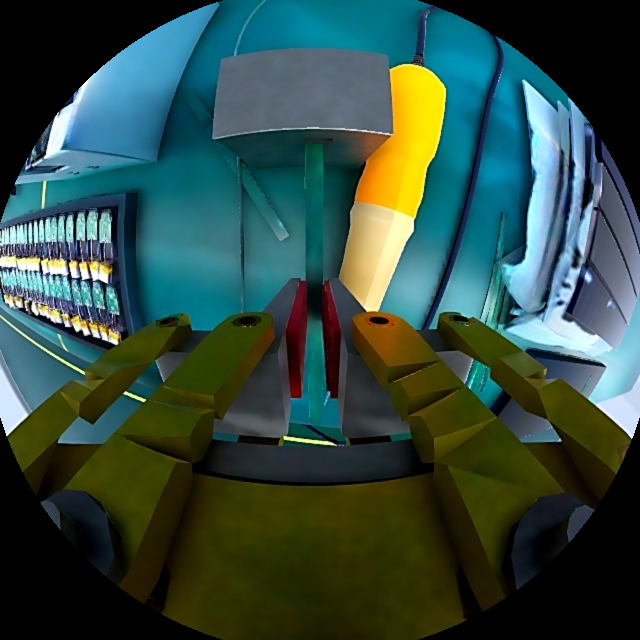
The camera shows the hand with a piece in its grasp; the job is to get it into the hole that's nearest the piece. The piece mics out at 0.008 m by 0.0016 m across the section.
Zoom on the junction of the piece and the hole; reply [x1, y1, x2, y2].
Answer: [250, 110, 350, 210]
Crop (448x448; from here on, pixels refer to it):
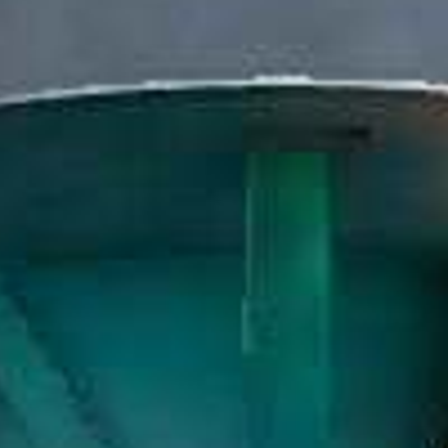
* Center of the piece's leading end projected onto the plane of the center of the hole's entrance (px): (287, 147)
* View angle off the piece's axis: 67.1°
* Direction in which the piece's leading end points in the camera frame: [0.00, -0.93, -0.36]
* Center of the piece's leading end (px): (287, 152)
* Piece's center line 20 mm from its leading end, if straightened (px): (285, 332)

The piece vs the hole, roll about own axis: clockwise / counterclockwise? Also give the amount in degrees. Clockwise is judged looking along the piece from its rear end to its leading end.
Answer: Counterclockwise, 1.2°
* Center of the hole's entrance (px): (305, 136)
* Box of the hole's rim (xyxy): [235, 126, 377, 148]
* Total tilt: 4.8°
